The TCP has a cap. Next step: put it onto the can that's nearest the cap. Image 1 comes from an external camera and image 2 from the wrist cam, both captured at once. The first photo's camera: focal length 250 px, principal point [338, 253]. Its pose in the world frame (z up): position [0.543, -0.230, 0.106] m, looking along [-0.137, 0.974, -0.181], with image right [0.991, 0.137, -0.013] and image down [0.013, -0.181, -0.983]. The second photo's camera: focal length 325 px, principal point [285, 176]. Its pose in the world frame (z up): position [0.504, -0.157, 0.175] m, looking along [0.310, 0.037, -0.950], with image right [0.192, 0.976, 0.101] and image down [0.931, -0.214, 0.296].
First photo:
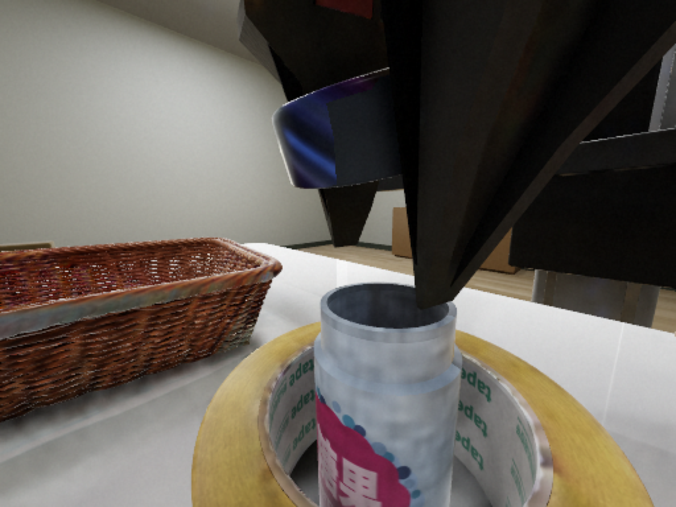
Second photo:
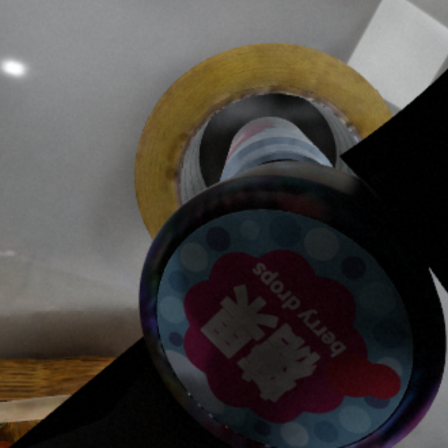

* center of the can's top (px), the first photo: [385, 300]
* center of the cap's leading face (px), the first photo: [377, 160]
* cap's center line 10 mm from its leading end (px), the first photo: [371, 120]
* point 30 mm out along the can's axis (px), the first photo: [387, 200]
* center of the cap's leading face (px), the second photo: [296, 281]
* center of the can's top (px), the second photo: [283, 212]
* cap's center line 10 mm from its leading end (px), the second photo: [284, 309]
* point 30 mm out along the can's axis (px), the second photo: [295, 263]
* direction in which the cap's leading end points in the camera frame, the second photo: [0.24, -0.17, 0.95]
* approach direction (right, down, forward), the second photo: [-0.10, -0.30, 0.95]
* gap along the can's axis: 0.0408 m
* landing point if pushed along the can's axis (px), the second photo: [279, 204]
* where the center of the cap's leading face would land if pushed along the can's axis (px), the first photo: [375, 301]
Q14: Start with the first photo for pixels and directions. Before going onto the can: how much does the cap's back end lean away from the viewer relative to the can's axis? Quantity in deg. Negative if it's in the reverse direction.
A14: -19
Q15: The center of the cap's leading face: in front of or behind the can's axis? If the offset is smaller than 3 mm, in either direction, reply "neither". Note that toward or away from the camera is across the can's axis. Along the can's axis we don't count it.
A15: neither
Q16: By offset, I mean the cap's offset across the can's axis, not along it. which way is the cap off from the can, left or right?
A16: left
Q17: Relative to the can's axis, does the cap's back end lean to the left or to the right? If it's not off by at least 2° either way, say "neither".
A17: left
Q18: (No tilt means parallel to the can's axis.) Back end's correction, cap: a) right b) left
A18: a
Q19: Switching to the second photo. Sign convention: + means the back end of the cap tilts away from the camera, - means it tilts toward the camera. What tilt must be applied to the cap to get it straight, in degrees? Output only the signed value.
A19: +11
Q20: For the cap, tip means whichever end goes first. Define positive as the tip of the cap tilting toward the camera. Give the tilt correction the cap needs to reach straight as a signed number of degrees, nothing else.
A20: 11
